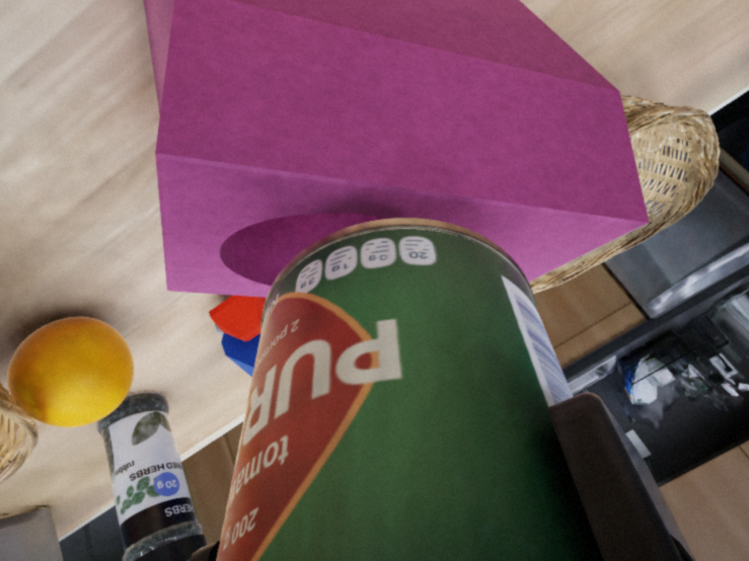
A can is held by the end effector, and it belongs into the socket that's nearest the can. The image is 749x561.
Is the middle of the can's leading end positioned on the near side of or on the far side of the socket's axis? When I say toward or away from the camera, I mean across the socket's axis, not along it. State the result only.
Near side
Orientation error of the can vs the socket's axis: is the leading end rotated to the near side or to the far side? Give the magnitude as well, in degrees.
Far side, 33 deg
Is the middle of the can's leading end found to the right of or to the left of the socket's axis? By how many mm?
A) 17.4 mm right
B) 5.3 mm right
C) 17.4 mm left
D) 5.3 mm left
A
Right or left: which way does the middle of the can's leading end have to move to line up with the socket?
Left
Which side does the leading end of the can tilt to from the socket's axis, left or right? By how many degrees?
0 deg
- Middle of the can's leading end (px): (397, 330)
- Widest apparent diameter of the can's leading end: 271 px
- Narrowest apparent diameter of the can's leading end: 196 px
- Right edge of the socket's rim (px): (443, 258)
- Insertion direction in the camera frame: [-0.02, -0.94, 0.33]
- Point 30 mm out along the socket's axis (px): (333, 355)
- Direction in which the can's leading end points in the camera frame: [-0.02, -0.61, 0.79]
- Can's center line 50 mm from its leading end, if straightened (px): (407, 558)
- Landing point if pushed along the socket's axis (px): (392, 222)
